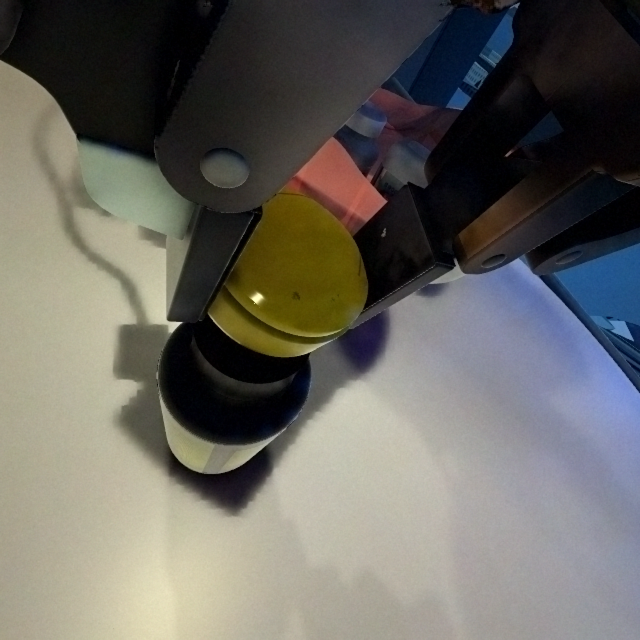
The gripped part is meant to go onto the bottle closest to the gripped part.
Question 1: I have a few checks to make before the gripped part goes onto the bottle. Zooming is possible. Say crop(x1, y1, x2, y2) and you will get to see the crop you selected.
crop(140, 190, 390, 440)
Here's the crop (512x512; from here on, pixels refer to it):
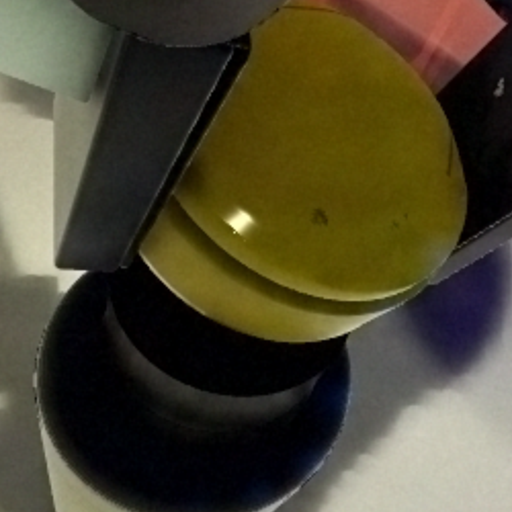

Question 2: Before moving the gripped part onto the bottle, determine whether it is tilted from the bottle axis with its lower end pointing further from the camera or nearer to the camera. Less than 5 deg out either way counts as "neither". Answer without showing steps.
neither

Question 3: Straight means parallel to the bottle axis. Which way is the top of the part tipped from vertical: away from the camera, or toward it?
toward

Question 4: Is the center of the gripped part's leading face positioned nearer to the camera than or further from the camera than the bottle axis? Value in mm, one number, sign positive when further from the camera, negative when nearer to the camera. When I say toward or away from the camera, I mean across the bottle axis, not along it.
8.9

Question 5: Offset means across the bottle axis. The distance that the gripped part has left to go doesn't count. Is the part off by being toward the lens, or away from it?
Away from the lens, 8.9 mm.

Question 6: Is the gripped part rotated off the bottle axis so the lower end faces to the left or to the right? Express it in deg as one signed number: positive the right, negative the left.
-10

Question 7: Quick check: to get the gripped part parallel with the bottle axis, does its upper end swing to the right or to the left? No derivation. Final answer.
Left

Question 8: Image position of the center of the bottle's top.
(242, 279)

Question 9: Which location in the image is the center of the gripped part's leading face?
(278, 192)

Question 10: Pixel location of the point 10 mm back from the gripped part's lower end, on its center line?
(313, 149)

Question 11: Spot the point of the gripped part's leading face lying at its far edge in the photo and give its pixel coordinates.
(320, 95)

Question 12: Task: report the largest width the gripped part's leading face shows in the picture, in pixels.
322 px

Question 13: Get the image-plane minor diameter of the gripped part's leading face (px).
246 px

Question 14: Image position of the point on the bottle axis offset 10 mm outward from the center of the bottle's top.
(260, 236)

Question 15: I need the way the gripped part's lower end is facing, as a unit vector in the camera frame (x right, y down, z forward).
[-0.52, 0.40, 0.75]

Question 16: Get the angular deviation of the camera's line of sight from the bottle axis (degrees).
33 deg

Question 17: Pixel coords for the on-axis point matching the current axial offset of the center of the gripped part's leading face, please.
(256, 244)

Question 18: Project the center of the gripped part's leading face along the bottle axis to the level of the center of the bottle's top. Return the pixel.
(262, 229)
